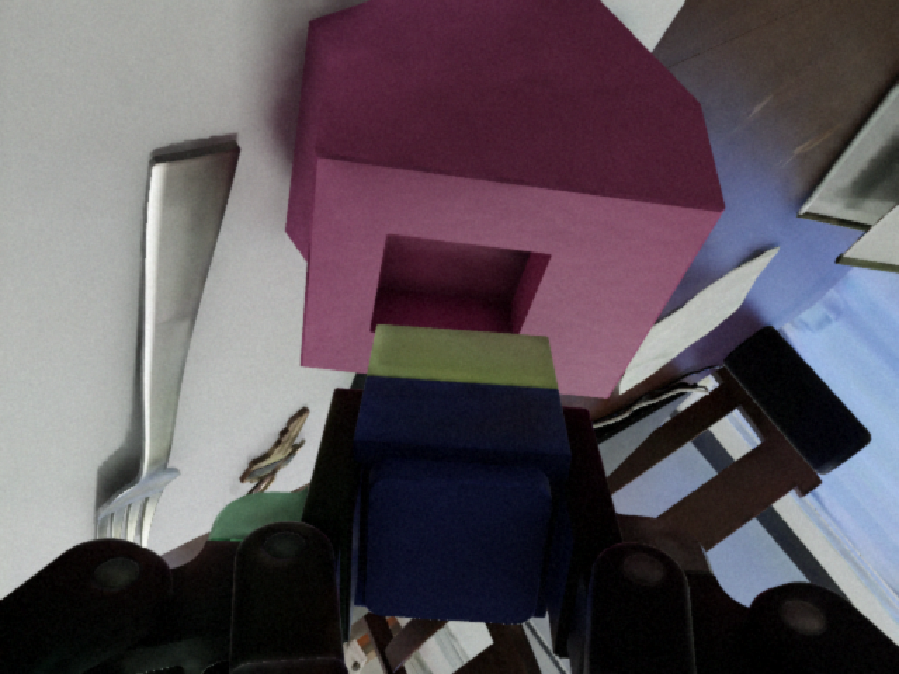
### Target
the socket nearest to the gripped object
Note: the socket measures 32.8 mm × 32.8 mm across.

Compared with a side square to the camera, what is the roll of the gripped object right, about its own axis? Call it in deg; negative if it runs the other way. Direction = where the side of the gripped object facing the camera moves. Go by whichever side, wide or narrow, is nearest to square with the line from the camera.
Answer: 4
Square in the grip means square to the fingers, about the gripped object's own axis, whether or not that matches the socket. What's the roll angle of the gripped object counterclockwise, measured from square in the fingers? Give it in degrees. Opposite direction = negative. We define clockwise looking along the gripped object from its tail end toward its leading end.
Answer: 1
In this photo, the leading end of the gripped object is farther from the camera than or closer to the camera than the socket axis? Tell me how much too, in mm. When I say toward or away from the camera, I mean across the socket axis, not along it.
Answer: farther, 0.1 mm
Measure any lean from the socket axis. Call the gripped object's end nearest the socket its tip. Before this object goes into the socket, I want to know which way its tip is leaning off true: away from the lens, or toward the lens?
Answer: Away from the lens
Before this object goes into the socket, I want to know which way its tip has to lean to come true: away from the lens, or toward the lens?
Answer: Toward the lens
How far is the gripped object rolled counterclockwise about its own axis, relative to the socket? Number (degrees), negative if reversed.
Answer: 6
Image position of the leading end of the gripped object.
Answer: [456, 403]
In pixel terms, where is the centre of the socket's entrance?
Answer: [455, 295]
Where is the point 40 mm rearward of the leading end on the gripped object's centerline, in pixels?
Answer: [454, 538]
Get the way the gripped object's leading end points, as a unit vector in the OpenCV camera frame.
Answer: [0.01, -0.44, 0.90]
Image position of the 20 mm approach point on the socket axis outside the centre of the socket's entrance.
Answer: [454, 375]
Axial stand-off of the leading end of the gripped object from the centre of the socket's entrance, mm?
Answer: 26.3 mm
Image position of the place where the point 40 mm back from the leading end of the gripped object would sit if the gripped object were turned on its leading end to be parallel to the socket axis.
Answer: [455, 610]
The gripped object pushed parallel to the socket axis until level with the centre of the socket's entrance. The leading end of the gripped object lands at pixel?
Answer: [456, 295]
